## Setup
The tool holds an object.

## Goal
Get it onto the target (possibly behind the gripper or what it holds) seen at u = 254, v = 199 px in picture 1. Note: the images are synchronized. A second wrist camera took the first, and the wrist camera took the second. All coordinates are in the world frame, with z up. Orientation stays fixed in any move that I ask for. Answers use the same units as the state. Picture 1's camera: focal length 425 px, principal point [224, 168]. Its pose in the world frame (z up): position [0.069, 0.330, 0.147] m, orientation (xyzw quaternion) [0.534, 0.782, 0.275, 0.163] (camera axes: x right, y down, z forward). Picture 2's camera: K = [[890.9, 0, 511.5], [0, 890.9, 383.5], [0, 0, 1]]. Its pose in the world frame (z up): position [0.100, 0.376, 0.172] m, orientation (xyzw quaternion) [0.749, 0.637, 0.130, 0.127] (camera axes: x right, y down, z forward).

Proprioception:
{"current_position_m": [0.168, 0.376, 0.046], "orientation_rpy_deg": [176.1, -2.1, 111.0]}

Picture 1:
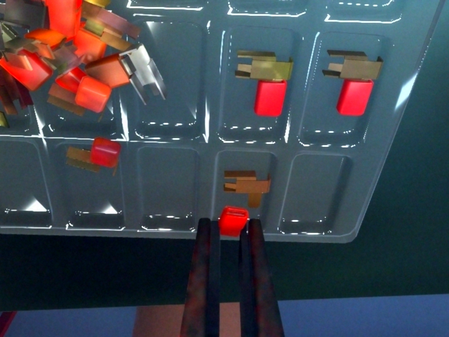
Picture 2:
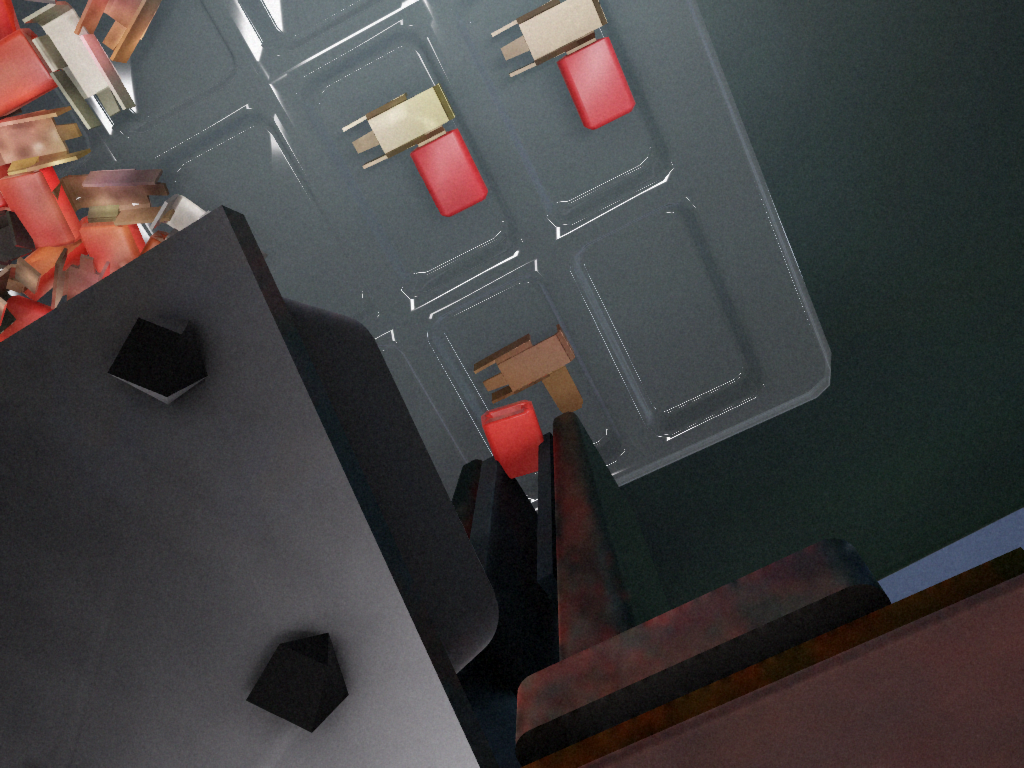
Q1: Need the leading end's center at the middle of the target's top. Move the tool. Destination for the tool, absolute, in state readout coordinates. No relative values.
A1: [0.167, 0.385, 0.036]

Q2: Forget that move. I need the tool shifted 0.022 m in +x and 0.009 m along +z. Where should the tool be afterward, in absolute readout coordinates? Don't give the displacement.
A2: [0.190, 0.376, 0.055]
